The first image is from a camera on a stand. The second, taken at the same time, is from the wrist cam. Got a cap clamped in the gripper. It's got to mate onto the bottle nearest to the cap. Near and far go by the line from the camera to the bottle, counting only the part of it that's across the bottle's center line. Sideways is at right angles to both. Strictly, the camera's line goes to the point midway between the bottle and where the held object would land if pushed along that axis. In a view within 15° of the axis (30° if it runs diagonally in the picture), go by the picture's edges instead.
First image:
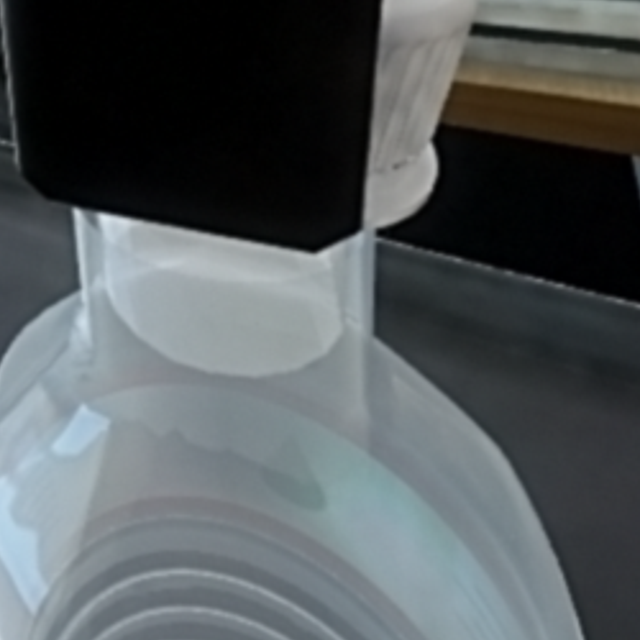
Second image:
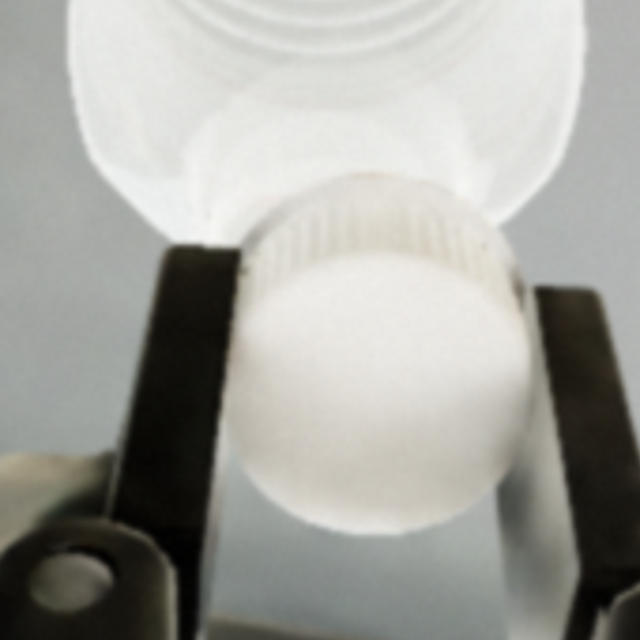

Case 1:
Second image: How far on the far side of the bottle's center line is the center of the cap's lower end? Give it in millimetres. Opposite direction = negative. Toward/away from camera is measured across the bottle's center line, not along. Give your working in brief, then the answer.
The second image: leading end at [371, 316], bottle at [322, 285]
The first image: leading end at [239, 120], bottle at [211, 168]
Let g be the gap along the axis, d the offset away from the second image's camera, and s the offset to the right in the second image
s ≈ 4.3 mm
In the second image it looks 2.7 mm out along the axis: 0.57 g + 0.82 d - 0.02 s = 2.7
In the first image it looks 4.3 mm out along the axis: 0.81 g - 0.58 s = 4.3
Solving: g = 8.4 mm, d = -2.4 mm
So: -2.4

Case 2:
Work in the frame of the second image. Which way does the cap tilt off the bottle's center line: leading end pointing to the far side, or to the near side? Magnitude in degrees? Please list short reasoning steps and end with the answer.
If it were straight, the cap would be seen about 36° from end-on
It's seen about 25° from end-on
Its tail end leans 36 - 25 = 11° to the near side, so its leading end points to the far side
So: Far side, 11 degrees
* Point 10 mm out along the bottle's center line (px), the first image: [206, 77]
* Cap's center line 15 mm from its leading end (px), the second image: [376, 395]
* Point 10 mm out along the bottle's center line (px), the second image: [322, 350]
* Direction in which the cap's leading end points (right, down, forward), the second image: [0.02, -0.38, 0.93]
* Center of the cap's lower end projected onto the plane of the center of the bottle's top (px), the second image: [369, 262]
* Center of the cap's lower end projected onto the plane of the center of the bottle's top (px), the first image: [242, 200]

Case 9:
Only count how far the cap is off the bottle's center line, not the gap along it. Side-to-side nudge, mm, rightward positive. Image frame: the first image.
-2.5 mm

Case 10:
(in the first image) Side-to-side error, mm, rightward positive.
2.5 mm

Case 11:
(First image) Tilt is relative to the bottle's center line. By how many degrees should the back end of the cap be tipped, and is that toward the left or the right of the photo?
11°, toward the left.

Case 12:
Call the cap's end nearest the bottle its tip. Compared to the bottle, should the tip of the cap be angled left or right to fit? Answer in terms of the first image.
Right.
